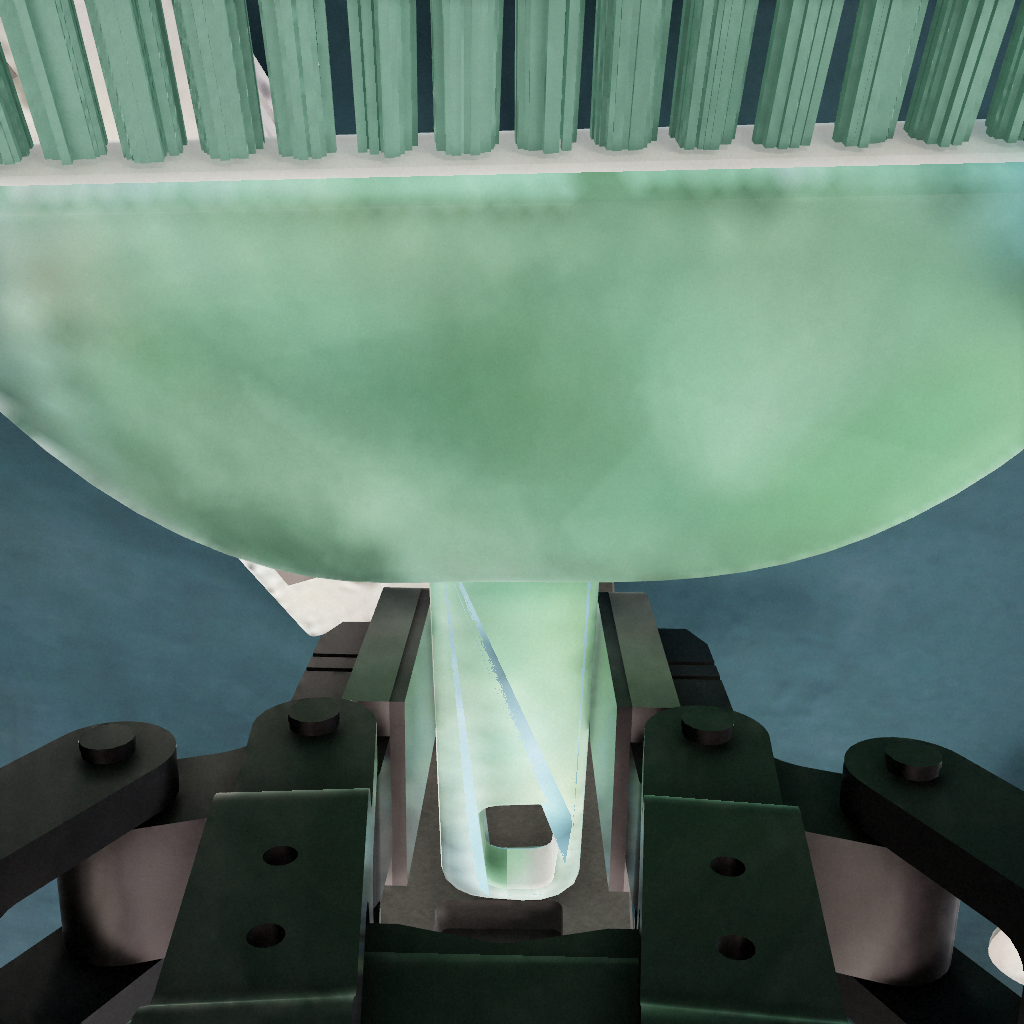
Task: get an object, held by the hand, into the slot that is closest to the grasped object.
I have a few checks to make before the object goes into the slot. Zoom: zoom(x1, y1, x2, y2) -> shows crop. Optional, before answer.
zoom(220, 464, 780, 1024)
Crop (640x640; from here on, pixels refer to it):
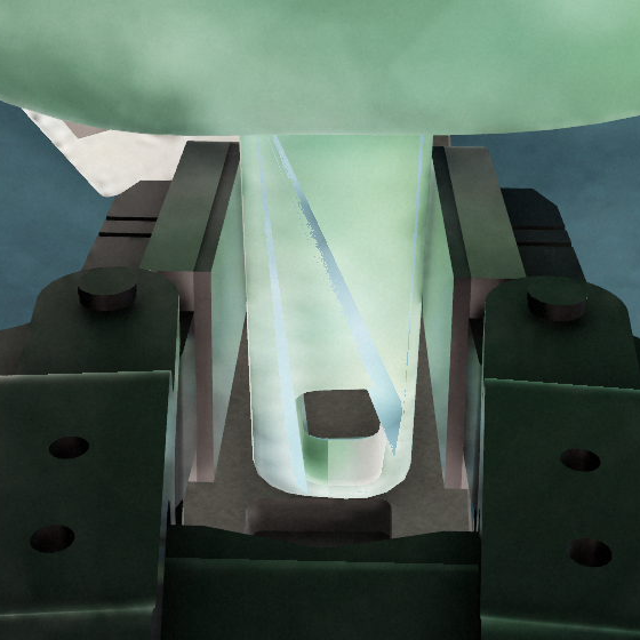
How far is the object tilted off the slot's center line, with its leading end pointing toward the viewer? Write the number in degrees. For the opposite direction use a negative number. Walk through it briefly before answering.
Leading end at (334, 474)
50 mm back along its center line: (338, 247)
If it were straight, that would be at (325, 265)
The difference has a component of 17.7 px away from the viewer
At about 6.81 px/mm, that's 17.7 / 6.81 = 2.6 mm
Its rear end leans asin(2.6 / 50) = 3° that way, so its leading end points toward the viewer
=> +3
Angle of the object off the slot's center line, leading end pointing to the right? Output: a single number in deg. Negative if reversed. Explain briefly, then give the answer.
Leading end at (334, 474)
50 mm back along its center line: (338, 247)
If it were straight, that would be at (325, 265)
The difference has a component of 14.3 px to the right
At about 8.43 px/mm, that's 14.3 / 8.43 = 1.7 mm
Its rear end leans asin(1.7 / 50) = 2° that way, so its leading end points to the left
=> -2
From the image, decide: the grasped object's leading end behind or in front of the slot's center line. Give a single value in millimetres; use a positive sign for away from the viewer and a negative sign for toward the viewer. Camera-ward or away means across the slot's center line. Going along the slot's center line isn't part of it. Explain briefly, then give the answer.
Leading end at (334, 474), slot at (318, 528)
Gap along the axis ≈ 19.9 mm
Pushed straight in, it lands at (336, 538)
Its miss has a component of 11.0 px toward the viewer
Scale that way ≈ 6.17 px/mm
Offset = 11.0 / 6.17 = 1.8 mm
=> -1.8
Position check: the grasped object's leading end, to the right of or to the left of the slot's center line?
Right
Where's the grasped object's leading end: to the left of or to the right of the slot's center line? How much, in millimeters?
Right, 2.8 mm
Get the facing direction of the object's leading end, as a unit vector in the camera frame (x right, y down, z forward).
[-0.01, 0.75, 0.66]
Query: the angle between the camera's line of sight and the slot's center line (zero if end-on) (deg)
26°
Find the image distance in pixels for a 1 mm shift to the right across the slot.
6.4
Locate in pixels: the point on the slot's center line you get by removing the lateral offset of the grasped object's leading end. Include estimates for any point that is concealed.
(314, 464)
